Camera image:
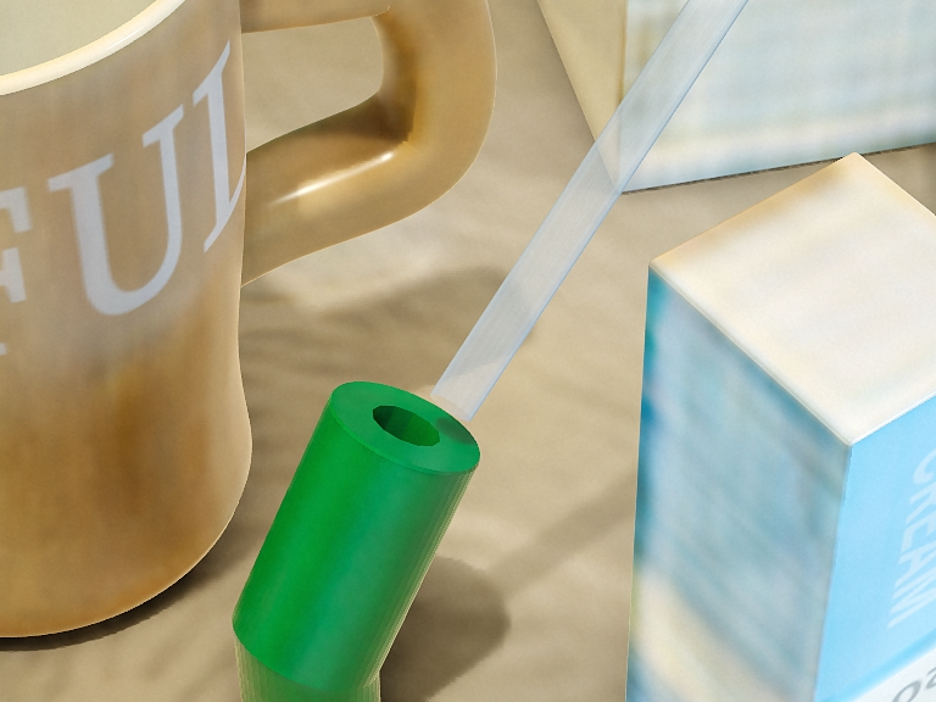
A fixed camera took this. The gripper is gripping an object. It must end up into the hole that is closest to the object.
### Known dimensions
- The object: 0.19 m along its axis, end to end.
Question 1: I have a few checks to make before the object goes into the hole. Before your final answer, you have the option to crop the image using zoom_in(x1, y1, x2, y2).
zoom_in(280, 260, 590, 570)
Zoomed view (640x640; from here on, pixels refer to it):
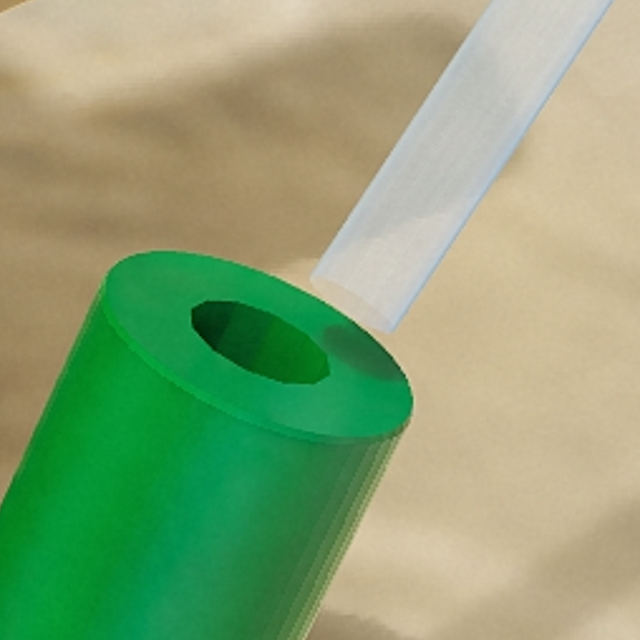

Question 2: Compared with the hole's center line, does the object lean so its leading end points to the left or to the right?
Left

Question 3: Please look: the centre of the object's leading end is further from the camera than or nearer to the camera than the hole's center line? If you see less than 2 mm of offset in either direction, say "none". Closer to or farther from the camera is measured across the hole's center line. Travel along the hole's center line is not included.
Further

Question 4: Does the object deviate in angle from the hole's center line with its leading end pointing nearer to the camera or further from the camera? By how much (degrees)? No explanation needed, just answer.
Nearer, 11°

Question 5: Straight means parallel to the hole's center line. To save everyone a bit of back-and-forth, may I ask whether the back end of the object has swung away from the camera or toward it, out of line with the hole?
Away
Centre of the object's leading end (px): [351, 304]
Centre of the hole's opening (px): [260, 341]
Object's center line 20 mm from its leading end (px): [490, 94]
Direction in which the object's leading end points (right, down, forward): [-0.54, 0.82, 0.19]
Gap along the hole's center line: 0.005 m
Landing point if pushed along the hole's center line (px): [327, 355]
